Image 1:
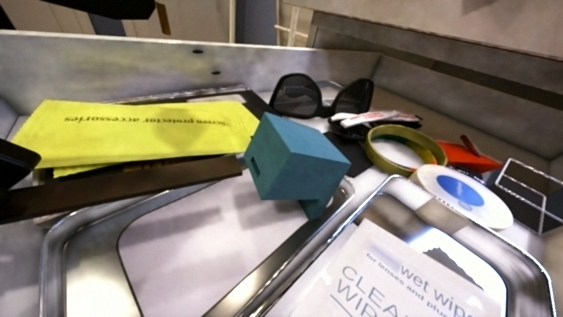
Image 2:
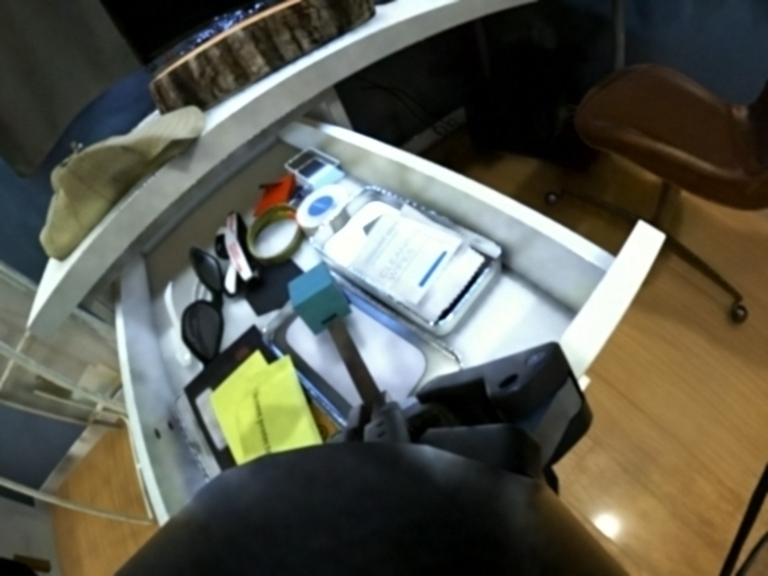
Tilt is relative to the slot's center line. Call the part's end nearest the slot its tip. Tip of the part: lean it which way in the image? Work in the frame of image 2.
Right

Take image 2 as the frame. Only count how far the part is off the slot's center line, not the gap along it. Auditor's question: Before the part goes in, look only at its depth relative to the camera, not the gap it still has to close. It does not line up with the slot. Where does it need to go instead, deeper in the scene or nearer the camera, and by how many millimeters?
Deeper in the scene, 3.2 mm

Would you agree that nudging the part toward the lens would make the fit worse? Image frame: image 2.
Yes

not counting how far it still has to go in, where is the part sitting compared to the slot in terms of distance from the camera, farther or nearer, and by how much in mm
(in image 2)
nearer, 3.2 mm

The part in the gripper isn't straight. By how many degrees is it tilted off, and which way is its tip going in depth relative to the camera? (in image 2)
24°, tip toward the camera

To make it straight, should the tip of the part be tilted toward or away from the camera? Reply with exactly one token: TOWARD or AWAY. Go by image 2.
AWAY

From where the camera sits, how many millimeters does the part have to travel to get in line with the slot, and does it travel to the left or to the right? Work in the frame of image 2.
2.2 mm, to the left

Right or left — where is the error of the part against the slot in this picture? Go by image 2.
Right

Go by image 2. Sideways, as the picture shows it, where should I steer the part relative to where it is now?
Further left
